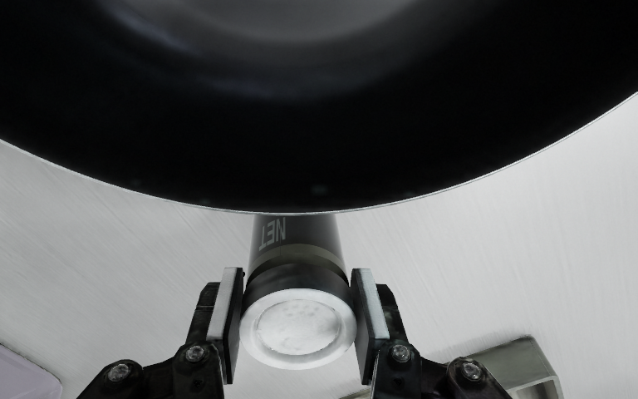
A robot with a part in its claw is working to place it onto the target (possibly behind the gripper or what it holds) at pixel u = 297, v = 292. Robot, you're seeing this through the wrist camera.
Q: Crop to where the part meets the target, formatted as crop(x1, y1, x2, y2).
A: crop(230, 200, 410, 380)
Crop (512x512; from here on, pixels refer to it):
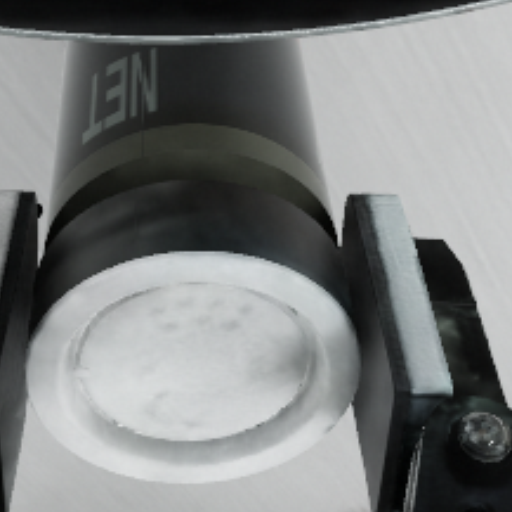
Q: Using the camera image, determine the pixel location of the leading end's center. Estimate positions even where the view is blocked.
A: (191, 298)
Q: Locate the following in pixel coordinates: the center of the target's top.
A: (192, 263)
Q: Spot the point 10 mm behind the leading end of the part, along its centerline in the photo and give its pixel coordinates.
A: (193, 360)
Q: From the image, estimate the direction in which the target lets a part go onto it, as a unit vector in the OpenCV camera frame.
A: [-0.06, -0.55, 0.83]
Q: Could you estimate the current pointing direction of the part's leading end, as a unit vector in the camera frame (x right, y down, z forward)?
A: [-0.06, -0.54, 0.84]
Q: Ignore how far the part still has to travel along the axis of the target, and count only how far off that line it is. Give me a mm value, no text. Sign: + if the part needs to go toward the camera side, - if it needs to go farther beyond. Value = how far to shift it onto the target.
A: -3
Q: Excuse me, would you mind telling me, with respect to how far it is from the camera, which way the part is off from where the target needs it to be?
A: Too near the camera
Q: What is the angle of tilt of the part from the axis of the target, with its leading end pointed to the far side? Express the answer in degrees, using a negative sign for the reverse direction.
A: 1
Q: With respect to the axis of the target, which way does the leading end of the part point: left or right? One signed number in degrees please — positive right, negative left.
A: 0
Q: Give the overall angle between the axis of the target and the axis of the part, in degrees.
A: 1°
